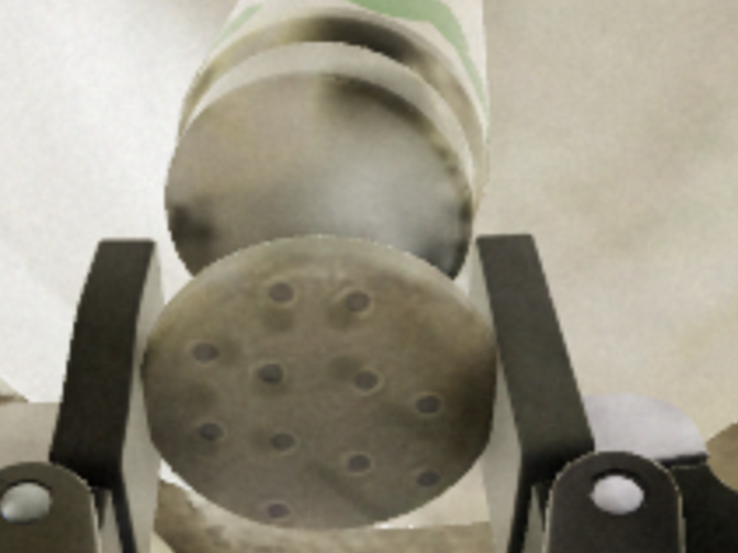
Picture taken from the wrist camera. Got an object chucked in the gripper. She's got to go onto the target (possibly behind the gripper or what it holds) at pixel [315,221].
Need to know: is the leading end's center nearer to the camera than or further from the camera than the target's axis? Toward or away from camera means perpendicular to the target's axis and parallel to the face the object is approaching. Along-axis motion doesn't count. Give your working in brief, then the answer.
Leading end at x=320, y=382, target at x=315, y=221
Gap along the axis ≈ 27.9 mm
Pushed straight on, it lands at x=345, y=253
Its miss has a component of 25.2 px further from the camera
Scale that way ≈ 6.56 px/mm
Offset = 25.2 / 6.56 = 3.8 mm
=> further

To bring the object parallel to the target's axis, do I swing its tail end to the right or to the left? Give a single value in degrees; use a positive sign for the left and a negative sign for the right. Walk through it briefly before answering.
Leading end at x=320, y=382
10 mm back along its center line: x=321, y=441
If it were straight, that would be at x=309, y=440
The difference has a component of 12.2 px to the right
At about 9.79 px/mm, that's 12.2 / 9.79 = 1.2 mm
Its tail end leans asin(1.2 / 10) = 7° that way, so its leading end points to the left
=> 7
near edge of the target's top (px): x=344, y=78
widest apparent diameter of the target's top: 313 px
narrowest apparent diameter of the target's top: 269 px
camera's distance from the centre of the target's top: 14.5 cm
